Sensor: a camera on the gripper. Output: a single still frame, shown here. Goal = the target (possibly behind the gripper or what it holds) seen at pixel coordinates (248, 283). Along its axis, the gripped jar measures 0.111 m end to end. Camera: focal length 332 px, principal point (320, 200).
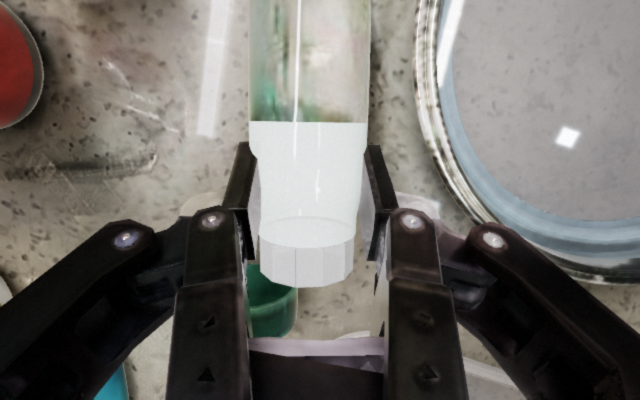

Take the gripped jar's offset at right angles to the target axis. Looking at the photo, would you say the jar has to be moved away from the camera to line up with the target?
Yes
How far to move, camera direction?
11 mm away from the camera.
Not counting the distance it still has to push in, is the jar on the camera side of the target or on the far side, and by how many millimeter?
On the camera side, 11 mm.
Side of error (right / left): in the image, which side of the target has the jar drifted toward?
Right
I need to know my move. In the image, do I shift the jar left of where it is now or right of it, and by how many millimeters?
Left of it, 24 mm
